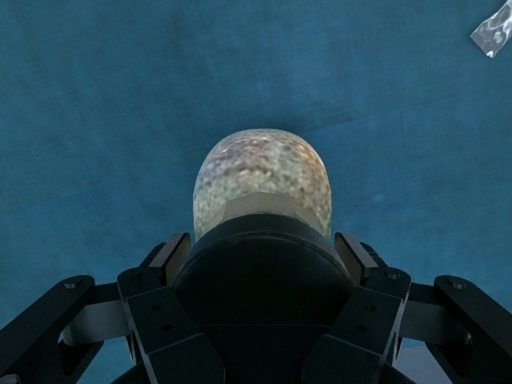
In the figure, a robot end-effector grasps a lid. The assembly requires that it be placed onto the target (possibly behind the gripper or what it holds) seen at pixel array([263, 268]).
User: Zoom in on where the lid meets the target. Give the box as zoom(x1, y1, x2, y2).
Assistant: zoom(130, 114, 400, 384)
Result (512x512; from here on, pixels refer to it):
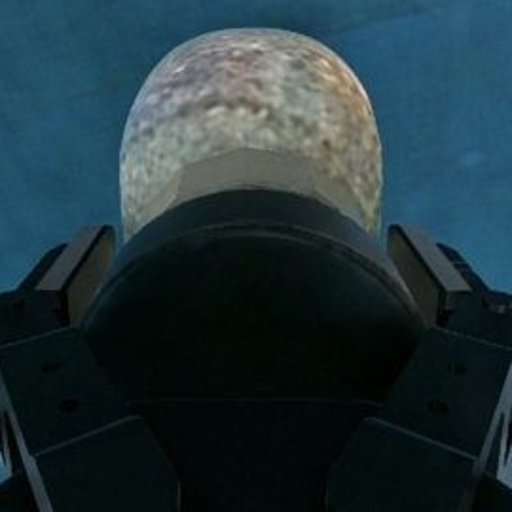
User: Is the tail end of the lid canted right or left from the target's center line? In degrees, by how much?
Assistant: 0°
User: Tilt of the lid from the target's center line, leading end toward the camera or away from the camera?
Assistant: away
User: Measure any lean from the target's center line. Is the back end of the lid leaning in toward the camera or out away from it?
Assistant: toward
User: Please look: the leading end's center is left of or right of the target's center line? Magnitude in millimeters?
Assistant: 0 mm
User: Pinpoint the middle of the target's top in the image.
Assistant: [252, 293]
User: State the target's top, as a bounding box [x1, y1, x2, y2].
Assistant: [126, 179, 380, 389]
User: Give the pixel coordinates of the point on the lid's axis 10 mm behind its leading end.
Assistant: [252, 366]
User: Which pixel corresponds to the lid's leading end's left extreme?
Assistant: [94, 339]
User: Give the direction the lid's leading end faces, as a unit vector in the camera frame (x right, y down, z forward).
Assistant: [0.01, -0.24, 0.97]
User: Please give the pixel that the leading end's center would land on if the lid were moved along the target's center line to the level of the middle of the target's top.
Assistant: [250, 294]
